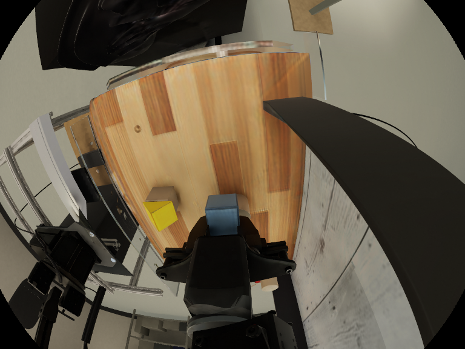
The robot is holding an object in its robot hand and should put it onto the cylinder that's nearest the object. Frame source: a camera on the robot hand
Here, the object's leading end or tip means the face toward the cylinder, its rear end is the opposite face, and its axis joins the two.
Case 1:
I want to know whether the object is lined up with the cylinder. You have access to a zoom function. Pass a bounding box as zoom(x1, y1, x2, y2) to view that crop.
zoom(170, 150, 270, 250)
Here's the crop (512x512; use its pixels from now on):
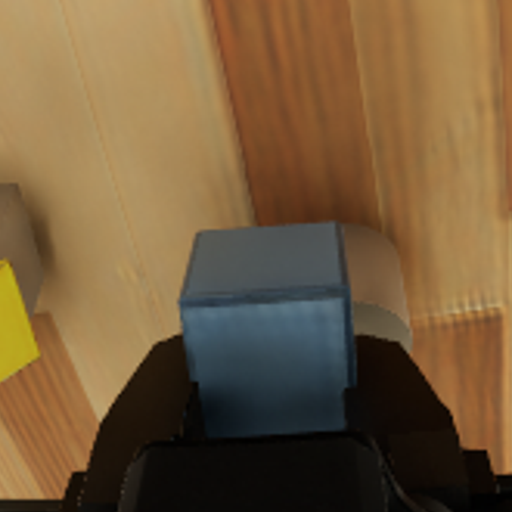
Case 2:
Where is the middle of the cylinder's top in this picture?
(350, 349)
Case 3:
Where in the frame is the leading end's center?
(281, 360)
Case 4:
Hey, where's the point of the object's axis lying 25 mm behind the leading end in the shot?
(280, 433)
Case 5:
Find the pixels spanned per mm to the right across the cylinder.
4.4
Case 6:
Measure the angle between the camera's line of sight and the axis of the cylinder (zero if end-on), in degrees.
44°
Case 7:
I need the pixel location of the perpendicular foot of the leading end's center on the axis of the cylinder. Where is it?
(355, 406)
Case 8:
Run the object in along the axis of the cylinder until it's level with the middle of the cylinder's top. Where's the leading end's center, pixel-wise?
(281, 302)
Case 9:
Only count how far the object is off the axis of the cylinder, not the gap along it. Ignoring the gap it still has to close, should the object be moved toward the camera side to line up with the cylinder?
No
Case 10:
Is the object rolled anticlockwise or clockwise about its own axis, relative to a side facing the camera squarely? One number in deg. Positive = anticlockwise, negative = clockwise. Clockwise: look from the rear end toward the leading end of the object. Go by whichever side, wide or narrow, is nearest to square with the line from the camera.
+6
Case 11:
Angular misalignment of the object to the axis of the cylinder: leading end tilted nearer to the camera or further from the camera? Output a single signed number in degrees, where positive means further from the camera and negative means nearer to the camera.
+13
